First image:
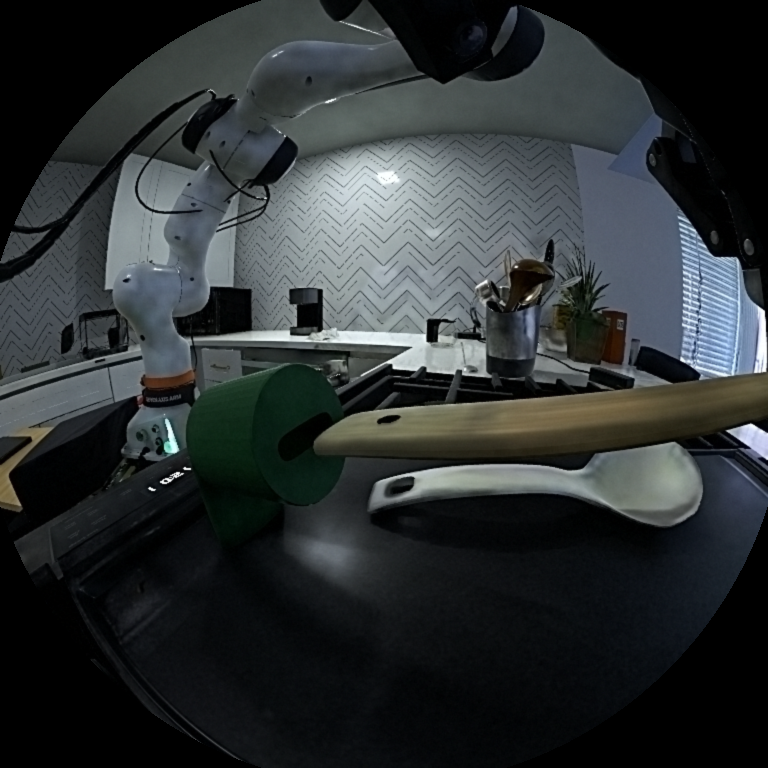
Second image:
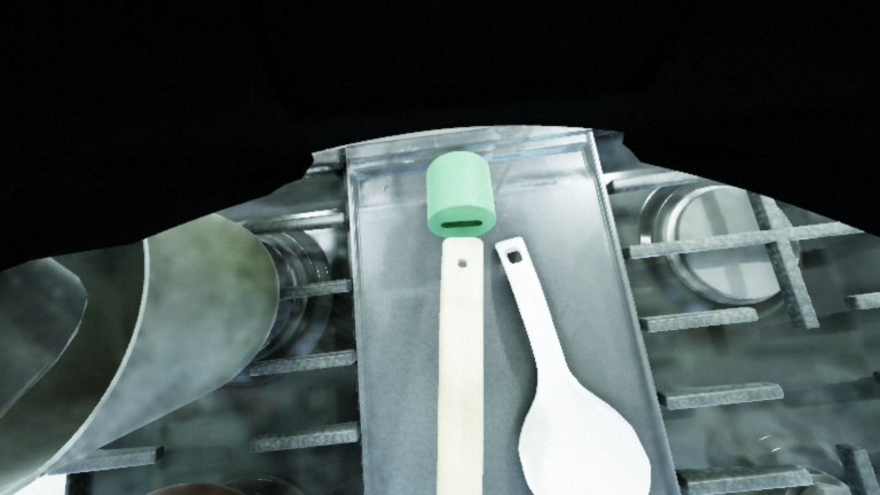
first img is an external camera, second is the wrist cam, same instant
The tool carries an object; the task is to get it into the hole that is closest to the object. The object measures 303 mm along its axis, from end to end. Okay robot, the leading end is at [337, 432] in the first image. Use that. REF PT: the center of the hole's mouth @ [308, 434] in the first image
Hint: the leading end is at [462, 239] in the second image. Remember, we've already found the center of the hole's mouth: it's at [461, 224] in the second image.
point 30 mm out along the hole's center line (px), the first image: [395, 428]
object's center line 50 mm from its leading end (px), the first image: [517, 423]
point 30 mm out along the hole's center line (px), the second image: [464, 265]
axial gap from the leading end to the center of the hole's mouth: 11.4 mm
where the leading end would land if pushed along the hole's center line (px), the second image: [461, 224]
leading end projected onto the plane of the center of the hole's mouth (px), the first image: [308, 433]
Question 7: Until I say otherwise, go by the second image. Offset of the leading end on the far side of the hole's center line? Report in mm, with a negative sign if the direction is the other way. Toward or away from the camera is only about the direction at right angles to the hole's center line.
-0.1
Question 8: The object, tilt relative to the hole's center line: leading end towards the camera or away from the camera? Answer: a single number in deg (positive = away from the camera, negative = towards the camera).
-1
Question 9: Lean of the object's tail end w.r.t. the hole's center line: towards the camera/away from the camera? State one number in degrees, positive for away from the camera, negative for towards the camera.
1
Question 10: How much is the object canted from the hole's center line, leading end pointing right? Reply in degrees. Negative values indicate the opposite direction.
4
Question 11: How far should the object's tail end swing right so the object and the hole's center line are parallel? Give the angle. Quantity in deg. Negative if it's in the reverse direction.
4
